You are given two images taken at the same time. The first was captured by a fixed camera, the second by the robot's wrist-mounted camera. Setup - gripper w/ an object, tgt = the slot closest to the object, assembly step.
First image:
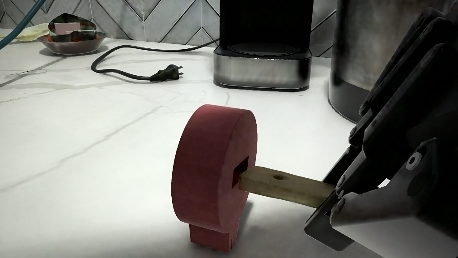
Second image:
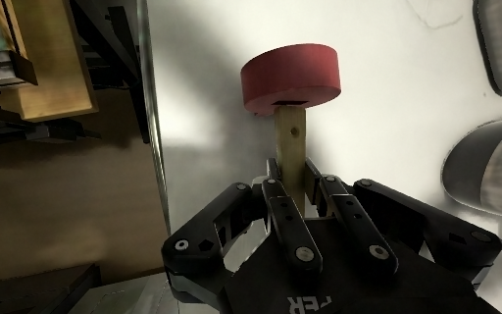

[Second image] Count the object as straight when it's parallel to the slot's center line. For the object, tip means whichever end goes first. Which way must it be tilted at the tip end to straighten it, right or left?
left

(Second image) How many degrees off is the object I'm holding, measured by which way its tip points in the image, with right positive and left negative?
3°
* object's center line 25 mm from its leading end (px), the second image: x=291, y=139
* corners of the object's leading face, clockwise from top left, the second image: x=274, y=107, x=279, y=104, x=305, y=106, x=299, y=109
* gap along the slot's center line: 2.3 mm
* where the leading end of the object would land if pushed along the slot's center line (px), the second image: x=289, y=103

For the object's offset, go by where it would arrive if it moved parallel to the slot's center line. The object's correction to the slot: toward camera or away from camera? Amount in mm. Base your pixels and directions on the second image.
Toward camera, 3.2 mm.

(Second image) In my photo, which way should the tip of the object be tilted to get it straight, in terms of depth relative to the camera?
Toward the camera

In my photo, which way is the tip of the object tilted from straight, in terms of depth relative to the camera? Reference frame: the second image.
Away from the camera
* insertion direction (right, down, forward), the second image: [-0.11, -0.99, -0.02]
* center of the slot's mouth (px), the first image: x=240, y=171
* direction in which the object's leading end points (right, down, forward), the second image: [-0.04, -1.00, 0.03]
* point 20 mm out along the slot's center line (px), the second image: x=293, y=129
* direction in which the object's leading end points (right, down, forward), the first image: [-0.91, -0.16, 0.39]
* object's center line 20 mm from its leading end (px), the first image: x=278, y=184
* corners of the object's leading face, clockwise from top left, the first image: x=237, y=175, x=252, y=164, x=251, y=176, x=236, y=189
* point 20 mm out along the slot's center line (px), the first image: x=275, y=178
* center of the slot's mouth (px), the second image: x=290, y=102
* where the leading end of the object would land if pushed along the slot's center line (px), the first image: x=241, y=175
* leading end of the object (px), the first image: x=244, y=176
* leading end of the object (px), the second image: x=289, y=106
